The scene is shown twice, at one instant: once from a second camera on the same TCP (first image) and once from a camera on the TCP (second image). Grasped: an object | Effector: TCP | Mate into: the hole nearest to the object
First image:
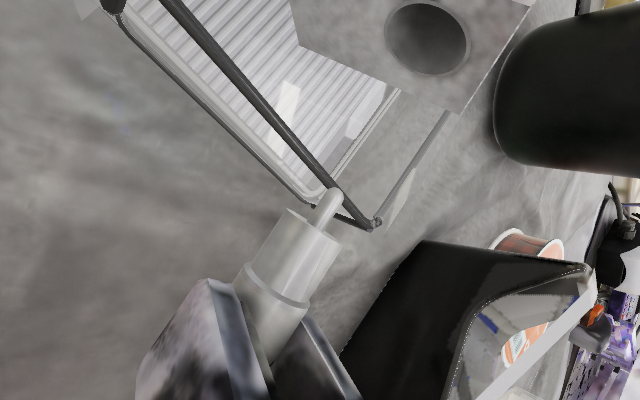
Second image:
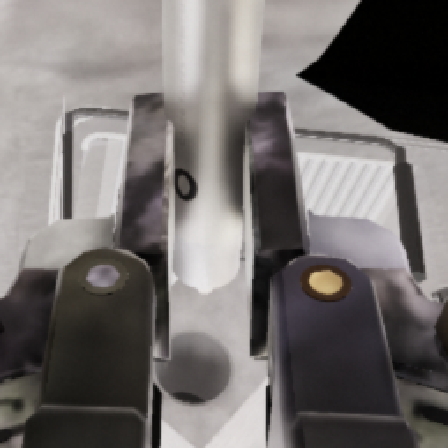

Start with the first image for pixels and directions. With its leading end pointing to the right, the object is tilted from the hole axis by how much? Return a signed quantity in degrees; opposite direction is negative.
1

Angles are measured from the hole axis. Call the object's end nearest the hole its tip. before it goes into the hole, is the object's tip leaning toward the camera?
yes
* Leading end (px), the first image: [339, 188]
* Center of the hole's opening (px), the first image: [424, 42]
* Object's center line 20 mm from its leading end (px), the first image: [279, 281]
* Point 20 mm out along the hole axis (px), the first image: [376, 120]
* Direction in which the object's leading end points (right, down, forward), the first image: [0.54, -0.84, 0.03]
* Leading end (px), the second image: [204, 289]
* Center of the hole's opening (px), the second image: [192, 367]
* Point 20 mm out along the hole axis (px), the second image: [200, 325]
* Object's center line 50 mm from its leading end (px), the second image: [210, 84]
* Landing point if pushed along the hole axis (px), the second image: [190, 369]
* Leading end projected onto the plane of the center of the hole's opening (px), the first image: [427, 44]
